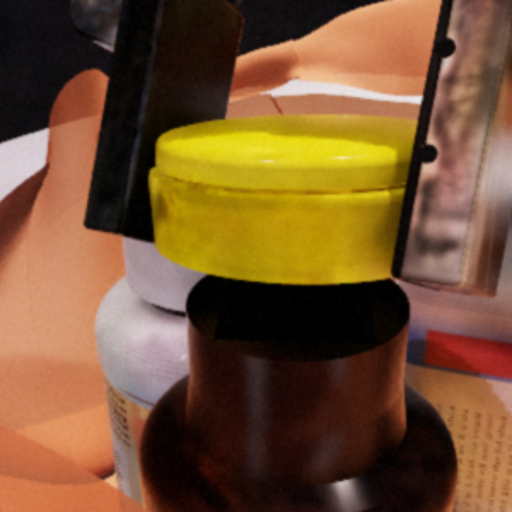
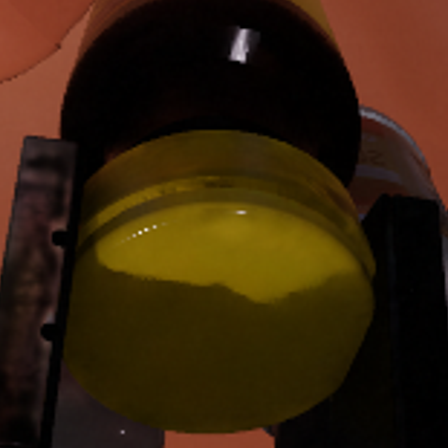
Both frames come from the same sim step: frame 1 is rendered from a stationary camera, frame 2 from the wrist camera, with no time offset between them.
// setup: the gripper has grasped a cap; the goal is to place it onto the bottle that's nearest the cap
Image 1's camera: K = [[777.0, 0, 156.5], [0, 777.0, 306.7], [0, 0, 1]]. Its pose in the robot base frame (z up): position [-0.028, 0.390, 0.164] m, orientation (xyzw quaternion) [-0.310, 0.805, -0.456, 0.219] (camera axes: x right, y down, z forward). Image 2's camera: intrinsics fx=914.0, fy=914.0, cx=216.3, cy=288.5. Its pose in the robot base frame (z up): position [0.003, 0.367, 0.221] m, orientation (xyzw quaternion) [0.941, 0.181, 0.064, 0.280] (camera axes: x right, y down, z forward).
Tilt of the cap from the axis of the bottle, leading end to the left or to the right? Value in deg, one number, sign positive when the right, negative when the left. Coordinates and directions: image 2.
-1
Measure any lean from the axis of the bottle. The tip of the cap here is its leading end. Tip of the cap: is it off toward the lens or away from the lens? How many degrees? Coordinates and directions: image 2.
Toward the lens, 9°
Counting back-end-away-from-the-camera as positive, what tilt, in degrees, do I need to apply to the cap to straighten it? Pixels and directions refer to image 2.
-9 degrees
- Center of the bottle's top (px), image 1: (295, 301)
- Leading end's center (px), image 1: (299, 237)
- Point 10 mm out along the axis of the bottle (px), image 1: (296, 237)
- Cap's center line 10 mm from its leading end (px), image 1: (301, 164)
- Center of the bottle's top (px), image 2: (213, 220)
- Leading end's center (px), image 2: (211, 259)
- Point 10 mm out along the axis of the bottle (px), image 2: (214, 257)
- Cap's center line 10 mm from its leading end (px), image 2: (214, 312)
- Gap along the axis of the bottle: 9.9 mm
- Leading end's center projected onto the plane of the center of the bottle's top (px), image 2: (210, 222)
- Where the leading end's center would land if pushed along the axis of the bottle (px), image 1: (298, 300)
